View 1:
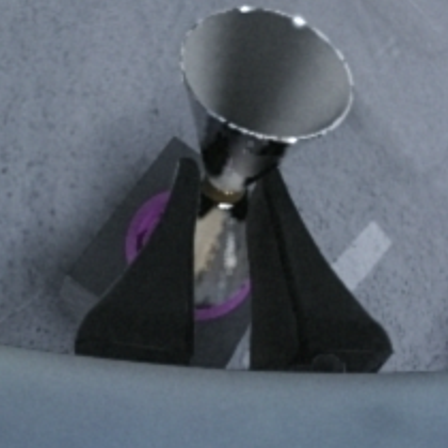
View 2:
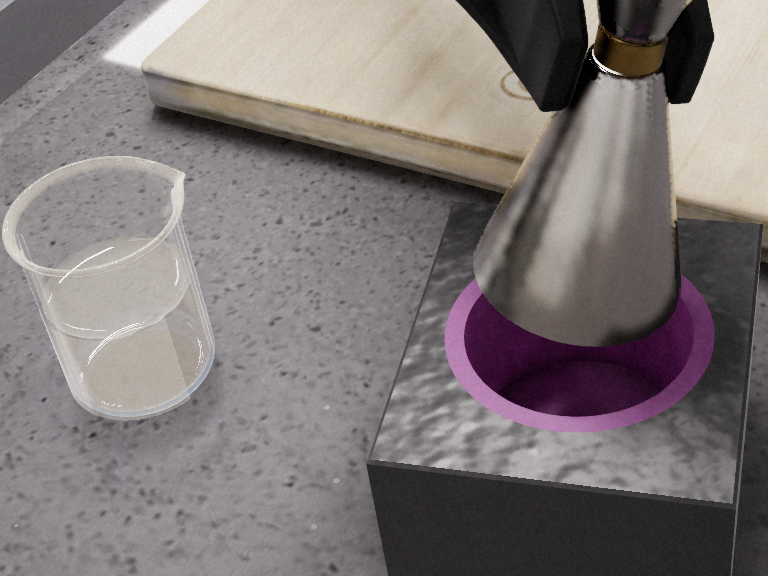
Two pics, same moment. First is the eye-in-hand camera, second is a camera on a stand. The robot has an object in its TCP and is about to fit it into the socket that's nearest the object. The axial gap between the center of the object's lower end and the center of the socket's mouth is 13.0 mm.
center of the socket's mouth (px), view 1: (193, 251)
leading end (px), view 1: (198, 254)
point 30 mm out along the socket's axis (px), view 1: (217, 228)
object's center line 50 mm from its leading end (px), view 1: (219, 197)
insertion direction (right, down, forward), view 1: [-0.38, 0.44, 0.81]
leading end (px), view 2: (576, 272)
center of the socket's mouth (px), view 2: (577, 331)
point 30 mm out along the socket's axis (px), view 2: (574, 231)
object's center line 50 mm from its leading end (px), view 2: (619, 89)
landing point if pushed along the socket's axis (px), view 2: (578, 313)
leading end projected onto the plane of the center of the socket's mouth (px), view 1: (188, 262)

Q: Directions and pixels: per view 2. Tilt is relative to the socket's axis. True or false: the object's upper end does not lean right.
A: false

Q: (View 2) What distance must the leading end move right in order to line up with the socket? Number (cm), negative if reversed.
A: -0.03

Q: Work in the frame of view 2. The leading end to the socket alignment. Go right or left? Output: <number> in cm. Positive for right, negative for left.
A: -0.03

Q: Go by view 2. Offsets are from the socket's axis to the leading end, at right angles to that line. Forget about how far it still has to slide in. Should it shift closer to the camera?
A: Yes

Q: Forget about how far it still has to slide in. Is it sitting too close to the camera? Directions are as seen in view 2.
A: No

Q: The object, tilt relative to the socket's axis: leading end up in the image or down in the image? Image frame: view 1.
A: down

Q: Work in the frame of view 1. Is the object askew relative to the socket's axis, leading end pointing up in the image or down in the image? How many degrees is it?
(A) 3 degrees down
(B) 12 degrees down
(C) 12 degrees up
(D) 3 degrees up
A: A

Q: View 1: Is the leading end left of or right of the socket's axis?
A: left
